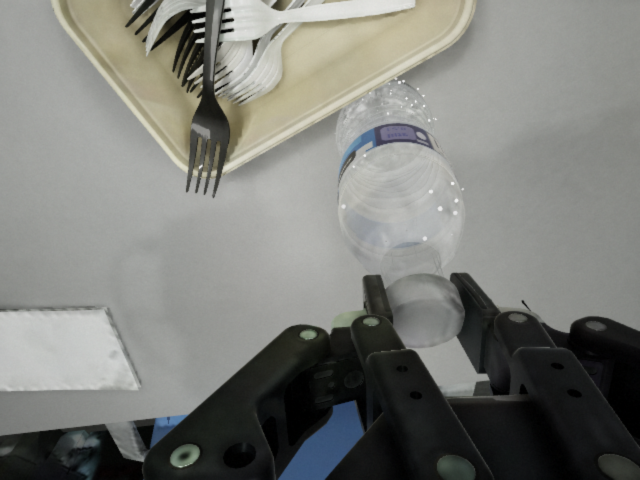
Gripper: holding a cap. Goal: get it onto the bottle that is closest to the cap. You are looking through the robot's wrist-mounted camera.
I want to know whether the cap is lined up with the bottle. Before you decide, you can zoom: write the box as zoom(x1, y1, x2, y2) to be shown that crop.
zoom(350, 210, 500, 360)
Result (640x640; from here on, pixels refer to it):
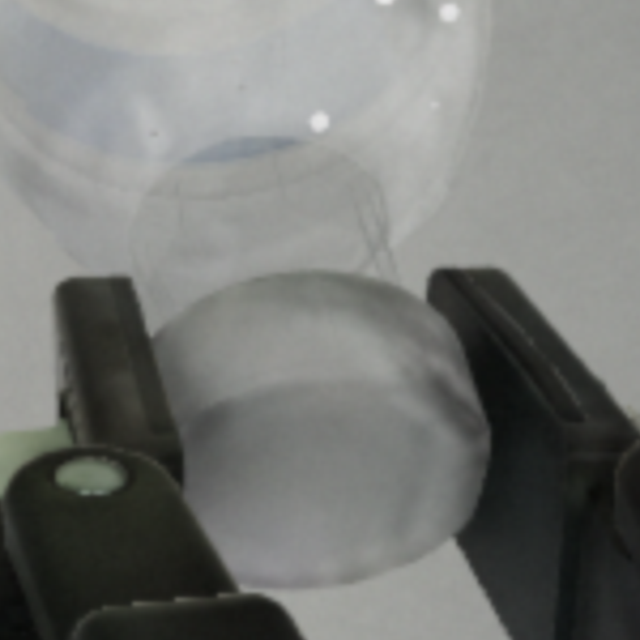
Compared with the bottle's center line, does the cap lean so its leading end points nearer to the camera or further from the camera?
Nearer
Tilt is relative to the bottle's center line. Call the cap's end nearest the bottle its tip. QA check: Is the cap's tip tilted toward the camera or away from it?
The tip is tilted 7° toward the camera.
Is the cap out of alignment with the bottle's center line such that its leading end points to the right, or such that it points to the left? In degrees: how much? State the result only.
1° left
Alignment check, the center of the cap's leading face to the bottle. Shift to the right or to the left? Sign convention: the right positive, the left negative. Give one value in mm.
-0.3
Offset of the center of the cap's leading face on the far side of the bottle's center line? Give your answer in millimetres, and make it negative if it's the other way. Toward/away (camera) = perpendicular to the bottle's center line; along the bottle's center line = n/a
2.0
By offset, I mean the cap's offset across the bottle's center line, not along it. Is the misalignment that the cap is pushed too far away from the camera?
Yes
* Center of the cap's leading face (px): (291, 382)
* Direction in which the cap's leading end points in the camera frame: [0.00, -0.65, 0.76]
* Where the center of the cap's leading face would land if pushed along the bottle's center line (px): (277, 317)
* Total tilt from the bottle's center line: 8°
